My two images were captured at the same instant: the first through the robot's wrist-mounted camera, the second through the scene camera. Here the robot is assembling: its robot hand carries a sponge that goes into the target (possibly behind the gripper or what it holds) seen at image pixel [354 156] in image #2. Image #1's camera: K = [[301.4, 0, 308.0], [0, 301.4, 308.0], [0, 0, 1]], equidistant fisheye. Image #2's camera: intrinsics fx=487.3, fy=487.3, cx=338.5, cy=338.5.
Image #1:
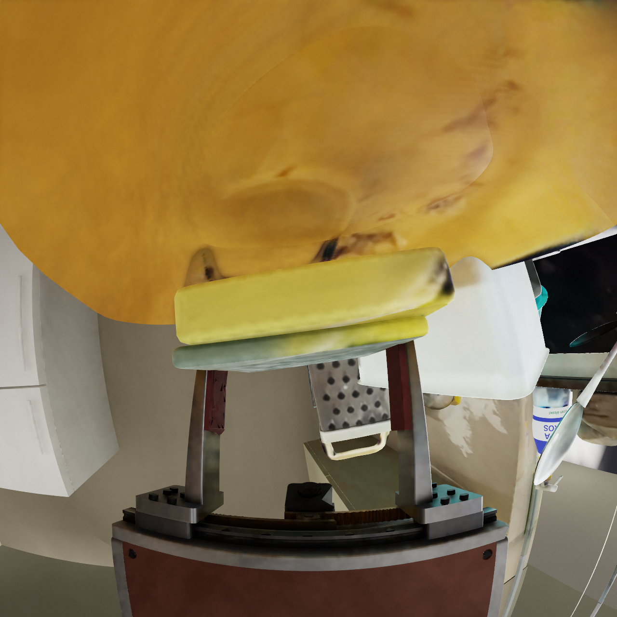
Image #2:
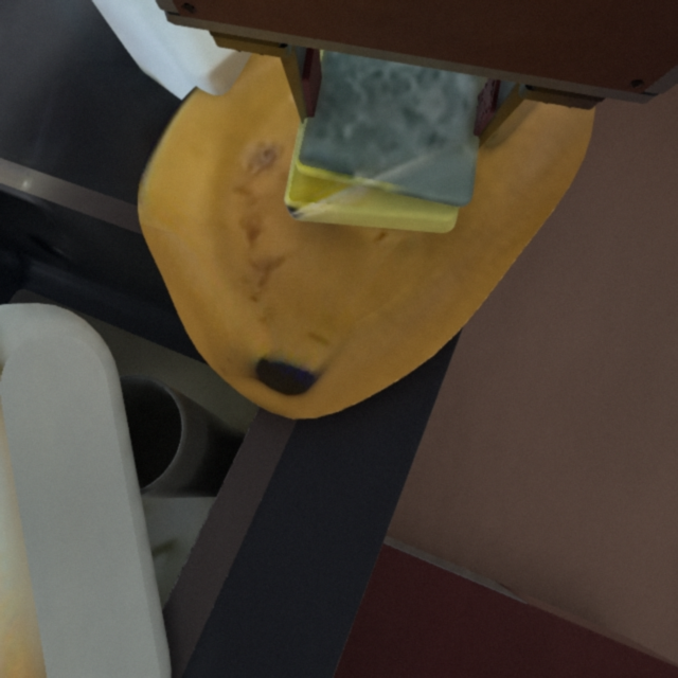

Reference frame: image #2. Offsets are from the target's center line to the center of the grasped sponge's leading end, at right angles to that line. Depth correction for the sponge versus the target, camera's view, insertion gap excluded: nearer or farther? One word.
nearer
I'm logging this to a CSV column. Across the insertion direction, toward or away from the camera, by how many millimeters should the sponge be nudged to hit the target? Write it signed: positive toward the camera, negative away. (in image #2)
13
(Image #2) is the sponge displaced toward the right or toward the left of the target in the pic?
toward the right
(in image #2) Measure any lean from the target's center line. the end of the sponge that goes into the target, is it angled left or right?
right
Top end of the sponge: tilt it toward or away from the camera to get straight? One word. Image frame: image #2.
away
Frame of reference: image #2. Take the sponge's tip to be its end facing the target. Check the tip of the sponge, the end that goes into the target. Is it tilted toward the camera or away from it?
Away from it
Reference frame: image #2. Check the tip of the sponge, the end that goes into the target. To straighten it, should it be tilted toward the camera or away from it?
Toward the camera
